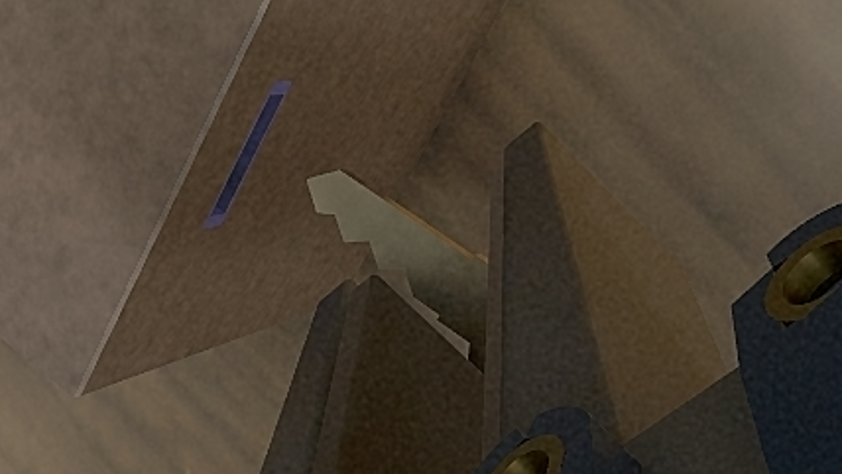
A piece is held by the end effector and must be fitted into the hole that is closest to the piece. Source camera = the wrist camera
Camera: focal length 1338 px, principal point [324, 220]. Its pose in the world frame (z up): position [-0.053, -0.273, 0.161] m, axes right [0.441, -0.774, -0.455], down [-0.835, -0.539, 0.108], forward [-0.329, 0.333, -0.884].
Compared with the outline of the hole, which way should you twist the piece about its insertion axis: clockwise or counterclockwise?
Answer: Twist it counterclockwise.
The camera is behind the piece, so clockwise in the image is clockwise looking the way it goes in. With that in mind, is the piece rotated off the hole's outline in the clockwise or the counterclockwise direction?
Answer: It's rotated off in the clockwise direction.
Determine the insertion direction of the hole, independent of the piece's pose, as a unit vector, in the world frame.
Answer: [0.00, 1.00, 0.00]
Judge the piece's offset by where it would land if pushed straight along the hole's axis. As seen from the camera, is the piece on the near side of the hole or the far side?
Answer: near
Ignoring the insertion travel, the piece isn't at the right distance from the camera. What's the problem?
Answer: It's too close to the camera.
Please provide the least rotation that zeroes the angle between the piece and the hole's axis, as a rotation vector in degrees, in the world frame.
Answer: [2, 0, 1]
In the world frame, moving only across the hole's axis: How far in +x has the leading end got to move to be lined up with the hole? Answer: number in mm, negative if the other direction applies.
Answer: -3
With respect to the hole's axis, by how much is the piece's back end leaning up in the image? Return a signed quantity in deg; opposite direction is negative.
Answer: -1
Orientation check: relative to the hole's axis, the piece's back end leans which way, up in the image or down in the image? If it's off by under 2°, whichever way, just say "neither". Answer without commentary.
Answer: neither
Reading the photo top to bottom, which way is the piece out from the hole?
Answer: Toward the top
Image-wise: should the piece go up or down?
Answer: Down
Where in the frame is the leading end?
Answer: [311, 177]
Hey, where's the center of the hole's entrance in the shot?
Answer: [246, 155]
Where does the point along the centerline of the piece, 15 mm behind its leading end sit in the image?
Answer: [416, 253]
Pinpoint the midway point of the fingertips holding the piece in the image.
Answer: [496, 303]
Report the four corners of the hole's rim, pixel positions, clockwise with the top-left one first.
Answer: [269, 95], [284, 94], [225, 213], [210, 216]
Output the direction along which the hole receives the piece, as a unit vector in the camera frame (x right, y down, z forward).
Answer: [-0.77, -0.54, 0.33]
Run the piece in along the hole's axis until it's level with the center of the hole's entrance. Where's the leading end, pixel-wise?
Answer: [246, 133]
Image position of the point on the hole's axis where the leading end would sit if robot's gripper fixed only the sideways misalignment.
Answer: [310, 199]
